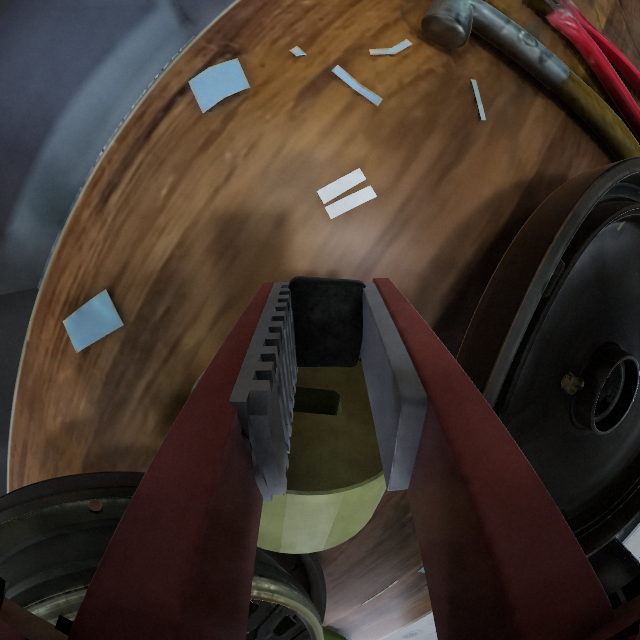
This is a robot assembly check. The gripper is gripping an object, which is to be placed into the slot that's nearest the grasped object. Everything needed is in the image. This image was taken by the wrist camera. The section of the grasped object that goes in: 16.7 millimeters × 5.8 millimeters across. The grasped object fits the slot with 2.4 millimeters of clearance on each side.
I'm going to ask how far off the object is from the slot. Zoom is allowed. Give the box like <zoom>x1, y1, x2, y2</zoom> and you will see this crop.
<zoom>170, 220, 410, 460</zoom>
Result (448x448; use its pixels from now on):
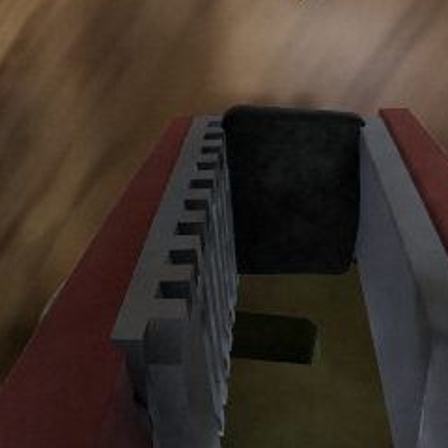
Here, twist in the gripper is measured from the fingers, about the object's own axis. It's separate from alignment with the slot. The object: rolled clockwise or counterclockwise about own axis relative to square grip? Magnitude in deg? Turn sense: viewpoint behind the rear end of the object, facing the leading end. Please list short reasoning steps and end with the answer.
Across its leading end, its midline runs from (228, 269) to (350, 273)
Square in the fingers, that would run from (228, 269) to (350, 273)
So it's rolled about 0°
Answer: 0 degrees
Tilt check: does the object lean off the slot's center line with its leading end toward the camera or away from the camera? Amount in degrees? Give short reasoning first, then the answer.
Leading end at (289, 271)
20 mm back along its center line: (298, 123)
If it were straight, that would be at (315, 124)
The difference has a component of 0.5 px toward the camera
At about 2.82 px/mm, that's 0.5 / 2.82 = 0.2 mm
Its rear end leans asin(0.2 / 20) = 1° that way, so its leading end points away from the camera
Answer: 1 degree away
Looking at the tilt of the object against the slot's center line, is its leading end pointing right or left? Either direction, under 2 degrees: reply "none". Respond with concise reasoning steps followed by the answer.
Leading end at (289, 271)
20 mm back along its center line: (298, 123)
If it were straight, that would be at (315, 124)
The difference has a component of 17.3 px left
At about 8.83 px/mm, that's 17.3 / 8.83 = 2.0 mm
Its rear end leans asin(2.0 / 20) = 6° that way, so its leading end points right
Answer: right
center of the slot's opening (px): (246, 334)
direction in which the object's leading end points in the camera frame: [-0.04, 0.90, 0.43]
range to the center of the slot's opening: 8.7 cm
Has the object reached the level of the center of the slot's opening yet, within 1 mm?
no
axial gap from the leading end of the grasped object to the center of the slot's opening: 13.8 mm
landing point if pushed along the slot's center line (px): (274, 351)
